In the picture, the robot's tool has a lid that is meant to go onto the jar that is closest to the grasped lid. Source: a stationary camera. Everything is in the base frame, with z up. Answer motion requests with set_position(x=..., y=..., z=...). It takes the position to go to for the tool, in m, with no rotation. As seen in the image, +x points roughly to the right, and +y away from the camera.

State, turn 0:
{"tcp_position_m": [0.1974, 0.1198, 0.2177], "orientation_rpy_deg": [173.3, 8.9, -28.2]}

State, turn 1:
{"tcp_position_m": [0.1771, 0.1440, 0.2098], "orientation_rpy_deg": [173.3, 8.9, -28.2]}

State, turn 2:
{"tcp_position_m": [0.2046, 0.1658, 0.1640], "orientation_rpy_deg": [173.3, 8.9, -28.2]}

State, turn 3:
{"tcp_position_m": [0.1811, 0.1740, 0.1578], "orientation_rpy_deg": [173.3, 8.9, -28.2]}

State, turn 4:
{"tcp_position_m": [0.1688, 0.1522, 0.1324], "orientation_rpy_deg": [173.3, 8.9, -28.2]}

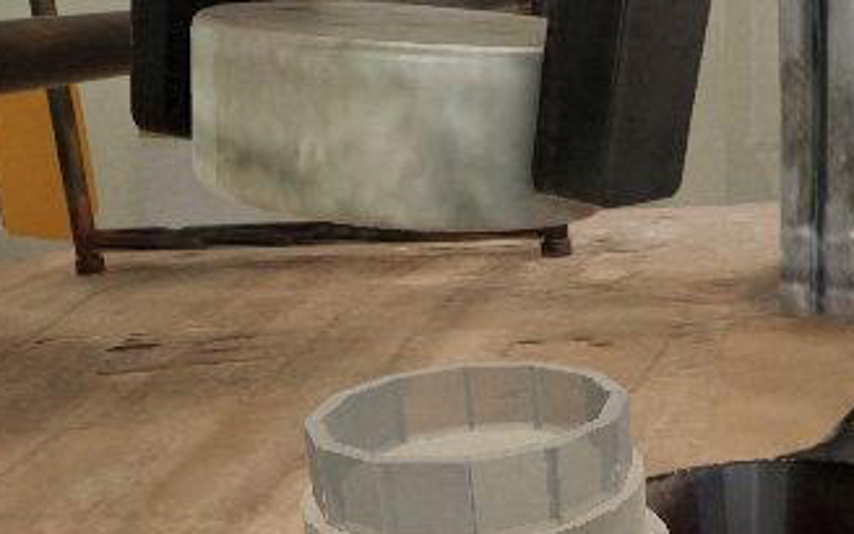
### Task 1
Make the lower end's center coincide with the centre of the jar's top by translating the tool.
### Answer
set_position(x=0.1726, y=0.1549, z=0.1084)
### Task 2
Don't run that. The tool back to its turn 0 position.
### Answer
set_position(x=0.1974, y=0.1198, z=0.2177)
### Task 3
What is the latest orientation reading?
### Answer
[173.3, 8.9, -28.2]
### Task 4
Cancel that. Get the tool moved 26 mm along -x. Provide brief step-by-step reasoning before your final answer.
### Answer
Now at [0.1688, 0.1522, 0.1324]
Move by [-0.0260, 0.0000, 0.0000]
x: 0.1688 - 0.0260 = 0.1428
y: 0.1522 + 0.0000 = 0.1522
z: 0.1324 + 0.0000 = 0.1324
=> set_position(x=0.1428, y=0.1522, z=0.1324)
